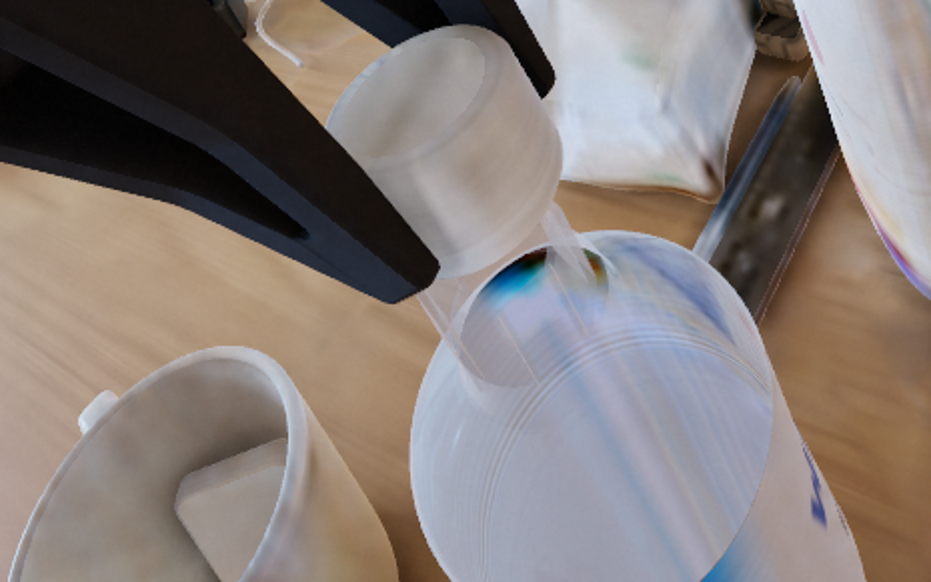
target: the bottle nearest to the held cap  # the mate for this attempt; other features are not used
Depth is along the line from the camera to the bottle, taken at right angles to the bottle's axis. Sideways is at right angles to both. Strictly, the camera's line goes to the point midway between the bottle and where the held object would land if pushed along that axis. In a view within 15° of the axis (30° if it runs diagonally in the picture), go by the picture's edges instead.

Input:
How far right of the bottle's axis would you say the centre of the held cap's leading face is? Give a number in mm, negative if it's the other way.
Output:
2.2
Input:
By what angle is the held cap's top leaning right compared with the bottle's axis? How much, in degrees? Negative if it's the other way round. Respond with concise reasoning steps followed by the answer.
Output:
Lower end at [473, 194]
10 mm back along its center line: [442, 143]
If it were straight, that would be at [445, 145]
The difference has a component of 1.7 px left
At about 7.51 px/mm, that's 1.7 / 7.51 = 0.2 mm
Its top leans asin(0.2 / 10) = 1° that way, so its lower end points right
Answer: -1
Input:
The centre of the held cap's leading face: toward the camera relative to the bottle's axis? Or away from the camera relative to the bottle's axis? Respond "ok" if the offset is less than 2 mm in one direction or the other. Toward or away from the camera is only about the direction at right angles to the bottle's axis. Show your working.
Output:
Lower end at [473, 194], bottle at [484, 244]
Gap along the axis ≈ 7.8 mm
Pushed straight on, it lands at [494, 231]
Its miss has a component of 5.5 px away from the camera
Scale that way ≈ 5.42 px/mm
Offset = 5.5 / 5.42 = 1.0 mm
Answer: ok
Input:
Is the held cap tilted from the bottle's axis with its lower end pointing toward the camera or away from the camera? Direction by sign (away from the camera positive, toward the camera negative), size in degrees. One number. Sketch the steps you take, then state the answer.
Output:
Lower end at [473, 194]
10 mm back along its center line: [442, 143]
If it were straight, that would be at [445, 145]
The difference has a component of 3.4 px away from the camera
At about 4.92 px/mm, that's 3.4 / 4.92 = 0.7 mm
Its top leans asin(0.7 / 10) = 4° that way, so its lower end points toward the camera
Answer: -4
